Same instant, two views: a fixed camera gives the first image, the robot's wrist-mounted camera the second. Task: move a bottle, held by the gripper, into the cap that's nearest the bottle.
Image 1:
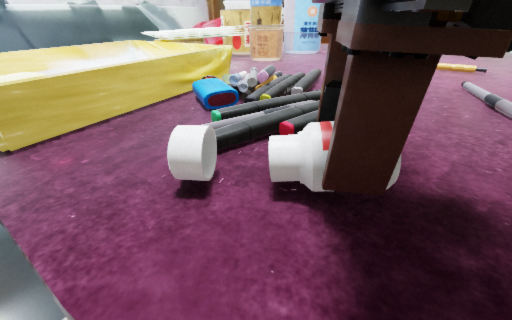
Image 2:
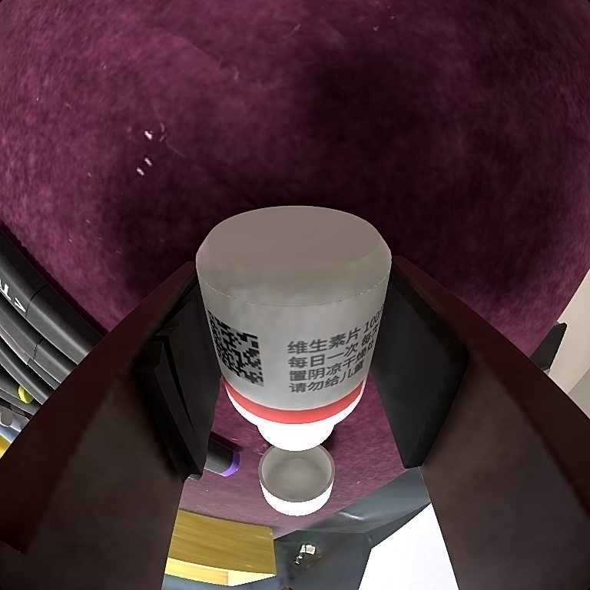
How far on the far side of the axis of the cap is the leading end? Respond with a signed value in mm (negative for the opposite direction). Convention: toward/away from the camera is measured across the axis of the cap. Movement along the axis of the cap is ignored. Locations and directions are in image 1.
+0.7

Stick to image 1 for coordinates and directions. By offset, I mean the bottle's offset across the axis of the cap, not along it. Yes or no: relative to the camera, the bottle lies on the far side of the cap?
Yes

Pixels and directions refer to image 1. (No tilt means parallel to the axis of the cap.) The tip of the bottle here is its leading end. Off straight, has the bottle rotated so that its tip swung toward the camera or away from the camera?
Away from the camera

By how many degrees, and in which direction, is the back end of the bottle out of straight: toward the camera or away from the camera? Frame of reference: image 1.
2.9°, toward the camera

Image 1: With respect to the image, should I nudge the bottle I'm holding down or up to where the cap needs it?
up

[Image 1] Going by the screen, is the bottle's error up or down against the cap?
The error is down on the screen.

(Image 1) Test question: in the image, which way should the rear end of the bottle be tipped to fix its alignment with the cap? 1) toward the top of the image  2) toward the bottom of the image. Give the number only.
2

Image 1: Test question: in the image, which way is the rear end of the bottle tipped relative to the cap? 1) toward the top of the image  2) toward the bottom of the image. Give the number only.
1
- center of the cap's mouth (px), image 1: (209, 153)
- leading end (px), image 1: (271, 158)
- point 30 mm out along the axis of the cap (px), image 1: (263, 155)
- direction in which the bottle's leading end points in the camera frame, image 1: [-0.99, 0.04, 0.15]
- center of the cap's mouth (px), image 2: (296, 468)
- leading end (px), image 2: (295, 415)
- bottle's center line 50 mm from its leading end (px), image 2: (293, 275)
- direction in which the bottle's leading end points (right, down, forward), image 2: [0.01, 0.83, 0.56]
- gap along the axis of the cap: 33.9 mm
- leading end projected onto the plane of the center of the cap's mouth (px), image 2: (296, 465)
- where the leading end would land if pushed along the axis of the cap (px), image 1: (210, 156)
